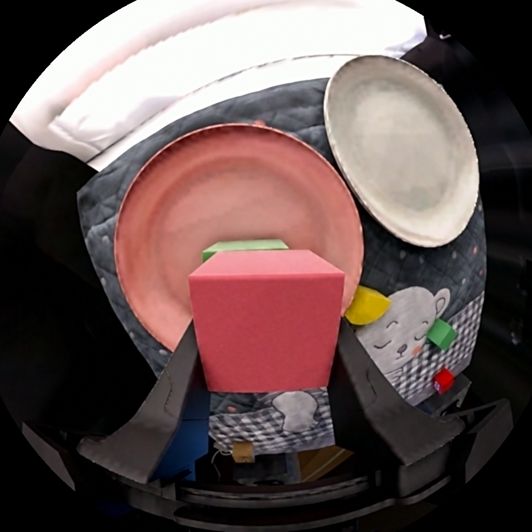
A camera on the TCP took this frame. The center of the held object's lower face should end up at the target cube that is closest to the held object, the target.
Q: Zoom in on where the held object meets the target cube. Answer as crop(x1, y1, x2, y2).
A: crop(160, 170, 380, 390)
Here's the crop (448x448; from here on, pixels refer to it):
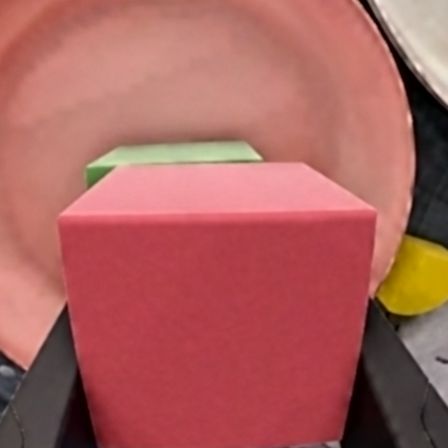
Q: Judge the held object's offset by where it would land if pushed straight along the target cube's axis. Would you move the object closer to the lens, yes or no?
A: No
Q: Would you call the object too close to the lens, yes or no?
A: Yes
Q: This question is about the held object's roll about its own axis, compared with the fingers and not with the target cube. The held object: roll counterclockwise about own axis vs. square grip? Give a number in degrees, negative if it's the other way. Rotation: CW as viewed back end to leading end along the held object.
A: -1
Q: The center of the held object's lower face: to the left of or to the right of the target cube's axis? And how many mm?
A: Right, 9.7 mm
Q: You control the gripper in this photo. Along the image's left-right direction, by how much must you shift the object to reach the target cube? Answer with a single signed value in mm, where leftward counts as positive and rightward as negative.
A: +9.7 mm
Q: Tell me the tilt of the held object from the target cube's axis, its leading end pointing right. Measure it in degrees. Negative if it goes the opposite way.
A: 0
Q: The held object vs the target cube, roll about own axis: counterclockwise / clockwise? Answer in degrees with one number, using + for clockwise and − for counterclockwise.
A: 1
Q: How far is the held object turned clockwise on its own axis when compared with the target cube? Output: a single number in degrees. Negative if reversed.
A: 1
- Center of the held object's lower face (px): (212, 252)
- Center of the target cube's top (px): (177, 249)
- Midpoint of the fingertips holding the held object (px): (206, 275)
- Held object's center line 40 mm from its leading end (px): (218, 327)
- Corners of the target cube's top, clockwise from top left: (82, 166), (265, 158), (264, 320), (103, 325)
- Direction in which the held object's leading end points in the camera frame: [-0.04, -0.23, 0.97]
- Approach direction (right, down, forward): [-0.03, -0.23, 0.97]
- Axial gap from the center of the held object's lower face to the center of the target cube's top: 3.2 mm
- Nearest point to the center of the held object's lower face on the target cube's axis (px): (176, 253)
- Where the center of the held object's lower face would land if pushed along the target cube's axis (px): (211, 248)
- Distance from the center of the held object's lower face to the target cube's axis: 9.8 mm
